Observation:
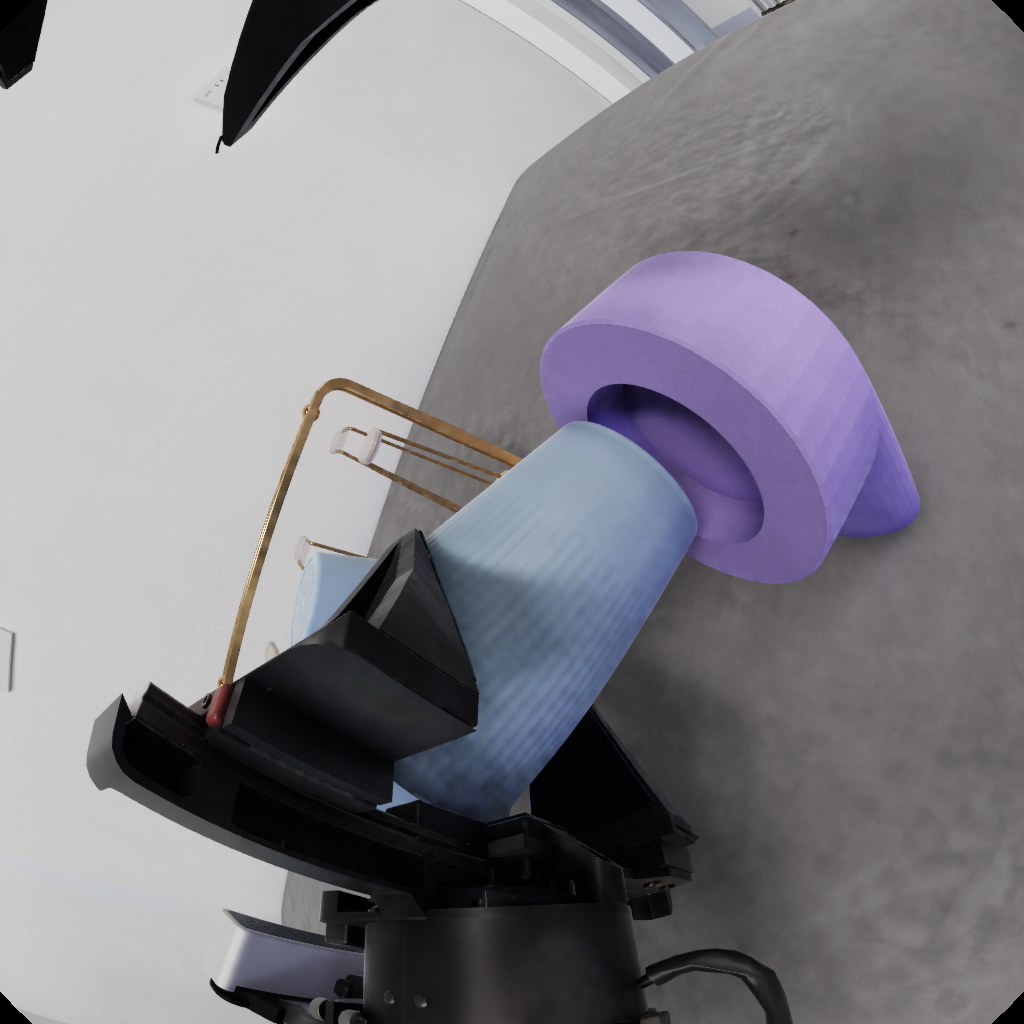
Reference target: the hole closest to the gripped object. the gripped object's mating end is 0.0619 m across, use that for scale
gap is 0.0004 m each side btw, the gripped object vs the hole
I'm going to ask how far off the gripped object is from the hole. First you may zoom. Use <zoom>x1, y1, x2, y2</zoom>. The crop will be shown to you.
<zoom>320, 250, 800, 730</zoom>
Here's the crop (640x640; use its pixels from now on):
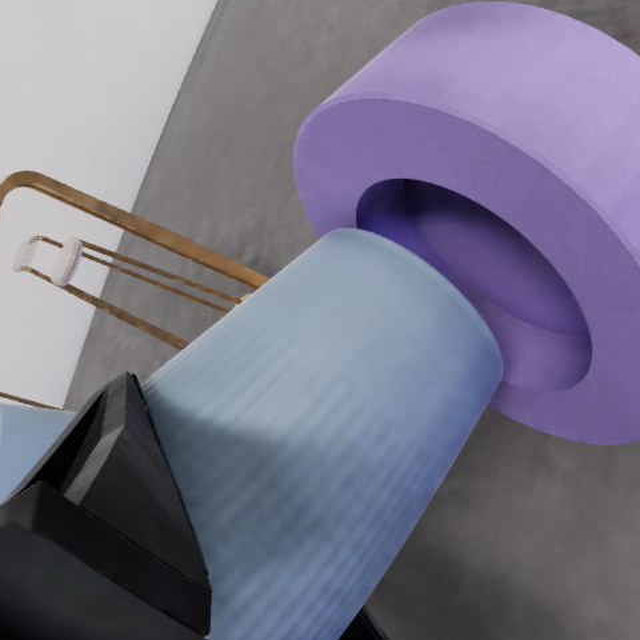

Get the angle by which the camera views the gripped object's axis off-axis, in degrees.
68 degrees

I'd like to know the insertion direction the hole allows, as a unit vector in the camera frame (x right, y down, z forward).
[0.67, -0.71, 0.19]

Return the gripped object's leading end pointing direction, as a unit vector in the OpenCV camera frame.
[0.67, -0.73, 0.17]

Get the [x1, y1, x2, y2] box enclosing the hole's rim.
[355, 178, 591, 391]

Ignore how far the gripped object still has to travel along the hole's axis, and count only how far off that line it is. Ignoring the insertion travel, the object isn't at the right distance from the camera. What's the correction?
Bring it closer to the camera.

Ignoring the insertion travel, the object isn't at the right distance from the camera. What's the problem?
It's too far from the camera.

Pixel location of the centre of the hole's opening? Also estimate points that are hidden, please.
(467, 293)

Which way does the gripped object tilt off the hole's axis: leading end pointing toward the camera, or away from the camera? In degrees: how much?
Toward, 1 degree

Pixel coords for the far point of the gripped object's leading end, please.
(389, 338)

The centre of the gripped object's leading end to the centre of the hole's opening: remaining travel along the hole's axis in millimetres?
1.3 mm

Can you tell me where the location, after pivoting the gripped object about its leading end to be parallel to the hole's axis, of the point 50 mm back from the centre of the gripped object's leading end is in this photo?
(279, 459)

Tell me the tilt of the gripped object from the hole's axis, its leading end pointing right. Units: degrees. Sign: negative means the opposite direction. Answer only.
-1

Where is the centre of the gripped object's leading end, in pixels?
(411, 310)

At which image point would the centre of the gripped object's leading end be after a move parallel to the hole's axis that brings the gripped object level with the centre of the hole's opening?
(414, 306)
